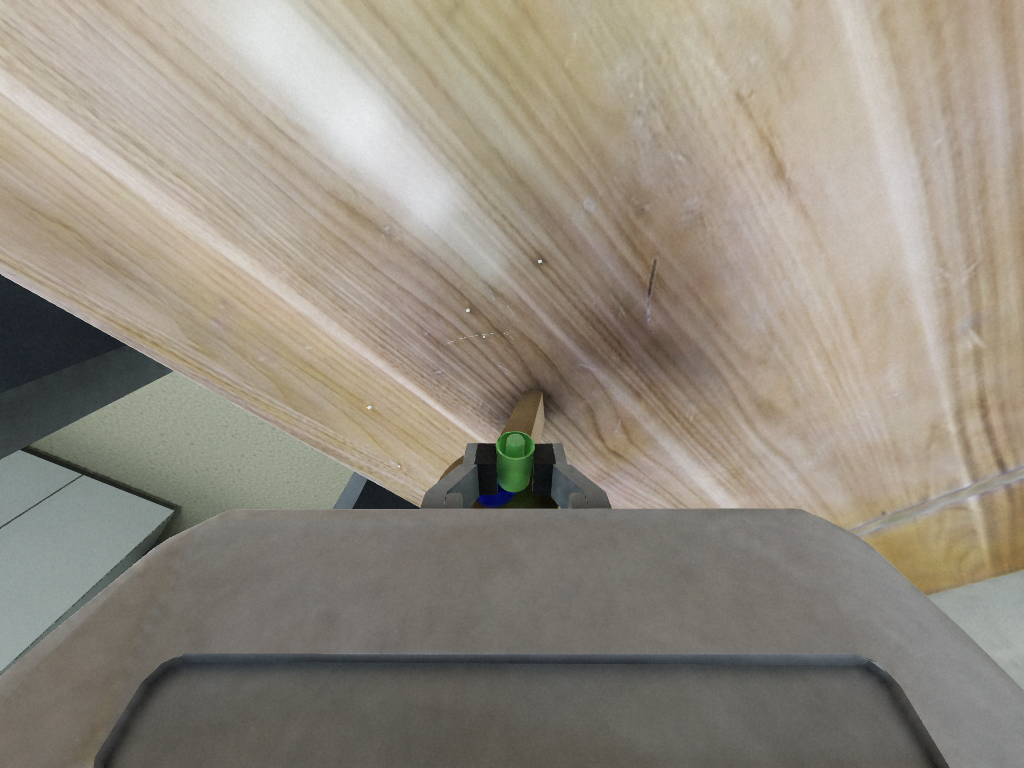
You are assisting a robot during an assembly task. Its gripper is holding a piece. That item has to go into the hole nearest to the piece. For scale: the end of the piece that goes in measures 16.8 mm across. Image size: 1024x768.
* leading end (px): (513, 478)
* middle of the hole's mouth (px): (495, 487)
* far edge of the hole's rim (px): (493, 472)
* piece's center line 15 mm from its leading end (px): (514, 457)
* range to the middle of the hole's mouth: 16.0 cm
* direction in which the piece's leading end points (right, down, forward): [-0.03, 0.82, 0.58]
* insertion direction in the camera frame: [0.12, 0.84, 0.52]
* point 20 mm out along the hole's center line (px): (489, 459)
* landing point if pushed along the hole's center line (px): (515, 487)
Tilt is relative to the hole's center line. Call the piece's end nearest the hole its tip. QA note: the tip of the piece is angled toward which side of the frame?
Left
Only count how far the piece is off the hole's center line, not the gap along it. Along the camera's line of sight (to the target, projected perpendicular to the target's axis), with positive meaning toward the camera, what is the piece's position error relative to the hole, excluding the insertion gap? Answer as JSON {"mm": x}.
{"mm": 2.3}
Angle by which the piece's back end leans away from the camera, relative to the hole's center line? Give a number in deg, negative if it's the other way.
-5.0
